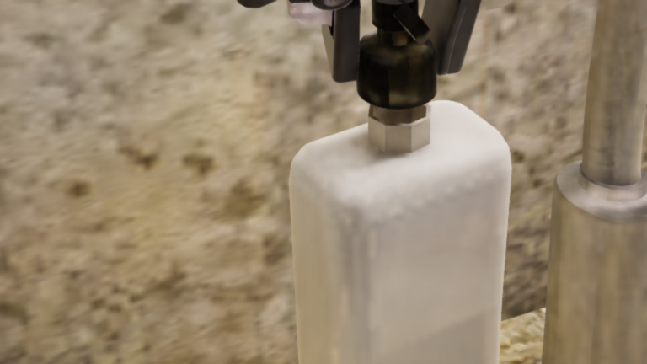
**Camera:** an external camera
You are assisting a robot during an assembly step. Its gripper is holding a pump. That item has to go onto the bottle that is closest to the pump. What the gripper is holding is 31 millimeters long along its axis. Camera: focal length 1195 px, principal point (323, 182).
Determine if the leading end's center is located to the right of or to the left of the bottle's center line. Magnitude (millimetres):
left, 1 mm
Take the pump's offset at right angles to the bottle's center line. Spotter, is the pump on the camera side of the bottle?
No
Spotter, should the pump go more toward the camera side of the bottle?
Yes
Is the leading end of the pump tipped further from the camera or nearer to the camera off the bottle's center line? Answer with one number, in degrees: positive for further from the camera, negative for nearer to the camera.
-2
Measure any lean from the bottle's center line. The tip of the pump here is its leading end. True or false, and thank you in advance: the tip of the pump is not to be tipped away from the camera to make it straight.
False
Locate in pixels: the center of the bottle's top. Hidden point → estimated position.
(399, 111)
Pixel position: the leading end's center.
(396, 91)
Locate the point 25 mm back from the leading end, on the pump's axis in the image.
(395, 11)
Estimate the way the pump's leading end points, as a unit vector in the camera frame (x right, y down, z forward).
[0.04, 0.87, 0.48]
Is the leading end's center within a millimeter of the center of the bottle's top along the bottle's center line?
no
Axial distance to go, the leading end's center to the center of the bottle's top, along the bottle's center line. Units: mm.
6 mm
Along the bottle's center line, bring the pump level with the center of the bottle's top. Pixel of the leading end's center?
(396, 108)
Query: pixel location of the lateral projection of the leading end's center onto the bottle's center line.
(400, 93)
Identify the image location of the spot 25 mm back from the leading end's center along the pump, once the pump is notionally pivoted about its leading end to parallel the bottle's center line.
(397, 12)
